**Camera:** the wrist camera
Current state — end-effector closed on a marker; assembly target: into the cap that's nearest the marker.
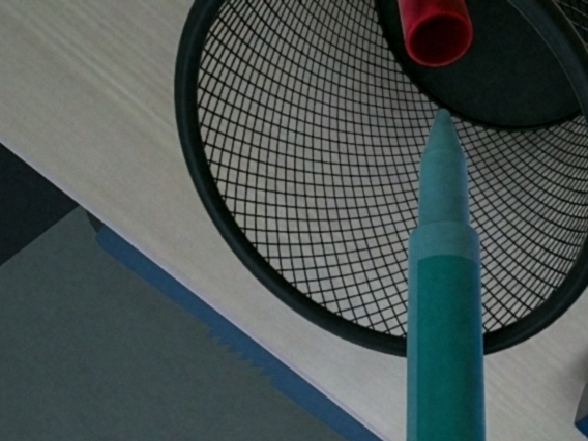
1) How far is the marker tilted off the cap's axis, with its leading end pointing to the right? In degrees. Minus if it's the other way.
+10
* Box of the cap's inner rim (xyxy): [411, 15, 467, 62]
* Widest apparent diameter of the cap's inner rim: 58 px
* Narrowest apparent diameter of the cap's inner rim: 45 px
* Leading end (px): [442, 112]
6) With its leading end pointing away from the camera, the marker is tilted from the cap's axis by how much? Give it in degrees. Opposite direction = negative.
-2
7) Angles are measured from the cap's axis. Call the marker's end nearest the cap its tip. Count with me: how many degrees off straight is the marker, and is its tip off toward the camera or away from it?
2 degrees, toward the camera.
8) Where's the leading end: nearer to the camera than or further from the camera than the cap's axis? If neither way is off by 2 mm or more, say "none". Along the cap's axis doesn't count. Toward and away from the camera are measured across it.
Further
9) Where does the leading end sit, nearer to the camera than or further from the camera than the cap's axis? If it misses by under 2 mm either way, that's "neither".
Further
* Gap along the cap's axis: 17.1 mm
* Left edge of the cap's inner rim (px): [411, 48]
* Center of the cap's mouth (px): [439, 40]
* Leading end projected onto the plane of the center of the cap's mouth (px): [430, 59]
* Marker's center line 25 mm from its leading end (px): [443, 200]
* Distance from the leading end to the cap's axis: 6.1 mm
